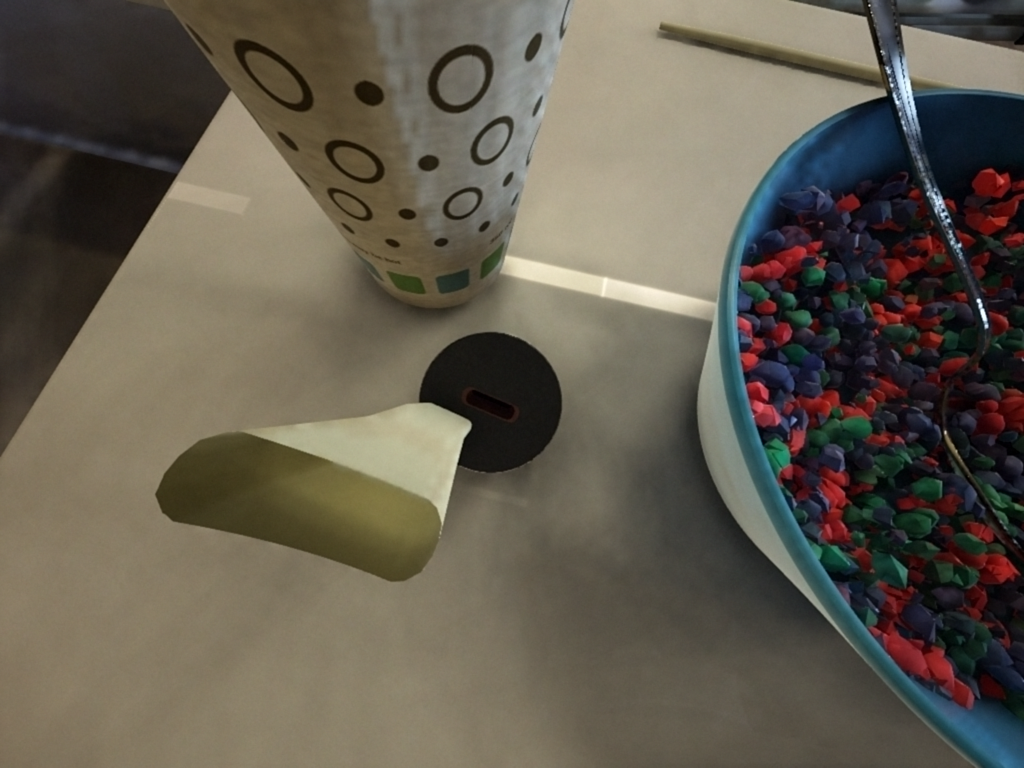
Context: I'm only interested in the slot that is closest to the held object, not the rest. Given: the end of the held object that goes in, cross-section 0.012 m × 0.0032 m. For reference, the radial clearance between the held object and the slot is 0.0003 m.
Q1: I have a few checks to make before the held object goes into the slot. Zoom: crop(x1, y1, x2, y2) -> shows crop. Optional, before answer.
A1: crop(380, 360, 570, 550)
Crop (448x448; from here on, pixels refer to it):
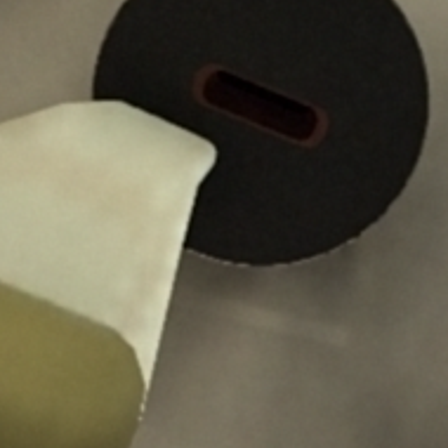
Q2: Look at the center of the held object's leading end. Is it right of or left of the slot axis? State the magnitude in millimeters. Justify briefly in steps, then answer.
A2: Leading end at (160, 136), slot at (260, 105)
Gap along the axis ≈ 5.1 mm
Pushed straight in, it lands at (168, 125)
Its miss has a component of 92.1 px left
Scale that way ≈ 9.42 px/mm
Offset = 92.1 / 9.42 = 9.8 mm
Final answer: left, 9.8 mm
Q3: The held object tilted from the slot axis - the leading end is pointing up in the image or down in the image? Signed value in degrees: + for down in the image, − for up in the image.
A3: 11
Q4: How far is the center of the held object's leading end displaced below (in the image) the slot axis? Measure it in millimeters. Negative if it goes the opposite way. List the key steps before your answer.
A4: Leading end at (160, 136), slot at (260, 105)
Gap along the axis ≈ 5.1 mm
Pushed straight in, it lands at (168, 125)
Its miss has a component of 19.6 px down in the image
Scale that way ≈ 9.25 px/mm
Offset = 19.6 / 9.25 = 2.1 mm
Final answer: 2.1
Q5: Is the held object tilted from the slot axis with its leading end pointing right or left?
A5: left
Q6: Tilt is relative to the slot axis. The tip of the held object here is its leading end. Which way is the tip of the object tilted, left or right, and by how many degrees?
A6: Left, 3 degrees
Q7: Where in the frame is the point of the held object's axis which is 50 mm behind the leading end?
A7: (45, 163)
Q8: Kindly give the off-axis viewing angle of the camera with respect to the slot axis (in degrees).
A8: 12°
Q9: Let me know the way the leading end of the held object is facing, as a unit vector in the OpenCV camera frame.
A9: [-0.06, 0.06, 1.00]
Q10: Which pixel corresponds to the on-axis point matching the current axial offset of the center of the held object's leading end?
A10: (257, 115)
